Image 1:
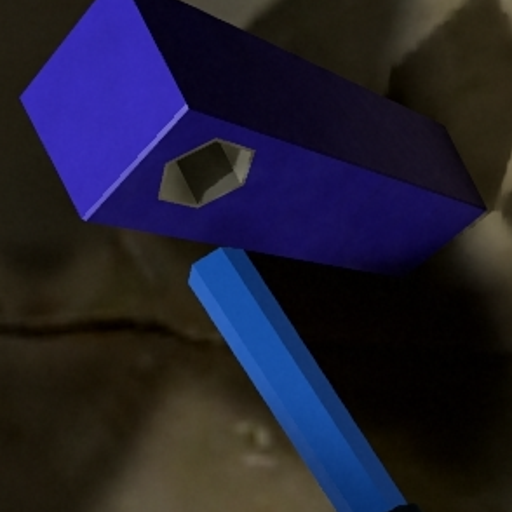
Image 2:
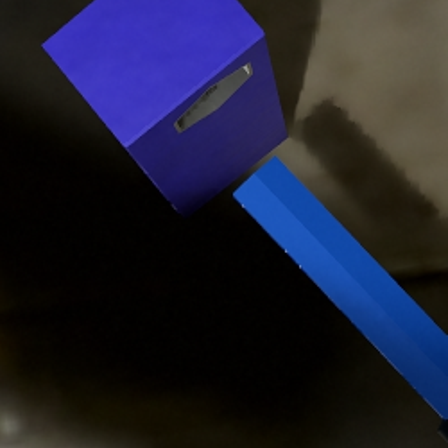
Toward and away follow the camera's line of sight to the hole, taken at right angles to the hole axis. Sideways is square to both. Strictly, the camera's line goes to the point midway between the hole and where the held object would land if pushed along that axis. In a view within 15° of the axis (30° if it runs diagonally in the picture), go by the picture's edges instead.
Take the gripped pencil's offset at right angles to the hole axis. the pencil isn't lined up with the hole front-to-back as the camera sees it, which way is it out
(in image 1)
forward, toward the camera
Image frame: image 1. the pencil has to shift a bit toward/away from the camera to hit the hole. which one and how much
away, 1.7 mm
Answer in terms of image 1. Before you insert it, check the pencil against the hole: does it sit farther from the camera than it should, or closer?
Closer
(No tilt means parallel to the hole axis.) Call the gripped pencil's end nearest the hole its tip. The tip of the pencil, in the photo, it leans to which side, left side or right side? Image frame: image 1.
left
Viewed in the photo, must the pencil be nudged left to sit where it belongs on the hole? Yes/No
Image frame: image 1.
No
